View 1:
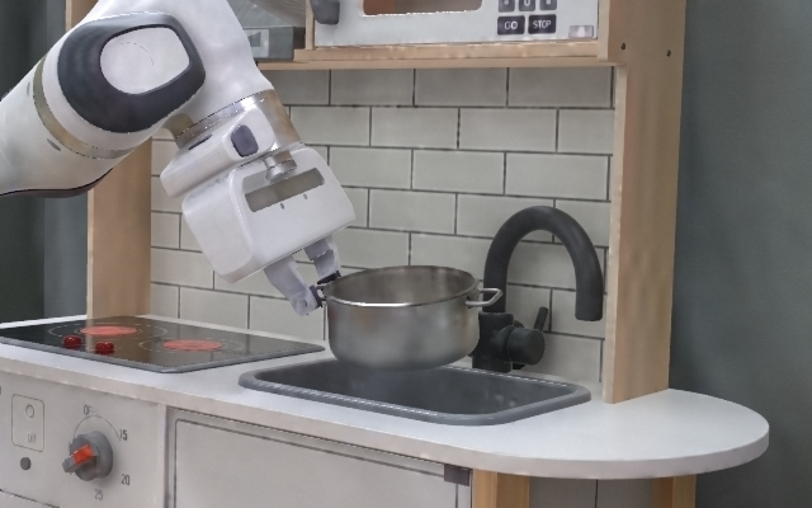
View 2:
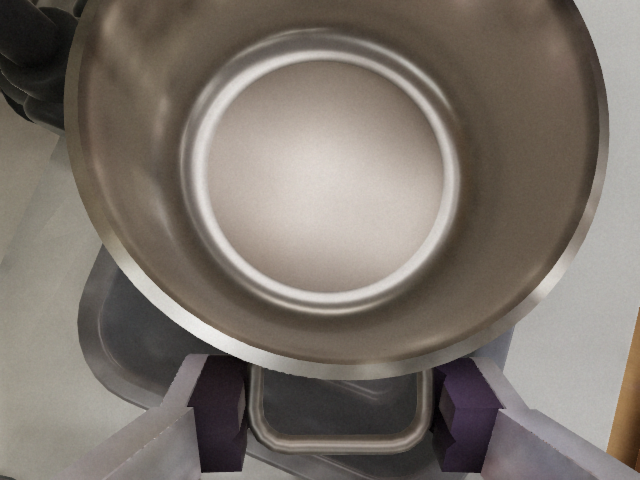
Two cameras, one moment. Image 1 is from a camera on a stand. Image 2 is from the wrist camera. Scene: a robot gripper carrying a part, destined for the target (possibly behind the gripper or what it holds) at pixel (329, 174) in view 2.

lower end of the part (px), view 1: [405, 352]
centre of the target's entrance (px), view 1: [413, 382]
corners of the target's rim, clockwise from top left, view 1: [238, 376], [367, 354], [590, 388], [473, 418]
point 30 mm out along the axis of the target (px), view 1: [415, 344]
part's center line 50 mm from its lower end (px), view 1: [401, 291]
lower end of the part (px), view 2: [327, 172]
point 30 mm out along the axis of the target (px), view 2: [323, 146]
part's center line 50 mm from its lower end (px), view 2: [349, 107]
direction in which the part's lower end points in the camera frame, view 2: [-0.08, 0.11, 0.99]
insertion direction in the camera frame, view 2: [0.10, 0.16, 0.98]
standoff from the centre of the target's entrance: 22.9 mm
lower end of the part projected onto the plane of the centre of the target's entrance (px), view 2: [331, 190]
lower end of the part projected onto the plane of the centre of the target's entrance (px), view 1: [404, 381]

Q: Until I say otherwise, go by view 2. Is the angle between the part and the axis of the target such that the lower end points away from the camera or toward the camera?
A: away

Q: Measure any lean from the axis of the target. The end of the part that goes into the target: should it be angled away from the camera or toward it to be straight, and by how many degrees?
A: Toward the camera, 4°

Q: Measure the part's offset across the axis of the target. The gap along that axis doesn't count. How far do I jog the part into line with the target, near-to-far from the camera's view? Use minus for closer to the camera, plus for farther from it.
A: +7.5 mm

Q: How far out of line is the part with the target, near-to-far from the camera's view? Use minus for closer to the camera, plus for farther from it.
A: -7.5 mm

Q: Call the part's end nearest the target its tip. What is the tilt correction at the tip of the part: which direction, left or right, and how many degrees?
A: Right, 9°

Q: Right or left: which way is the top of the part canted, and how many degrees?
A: Right, 9 degrees
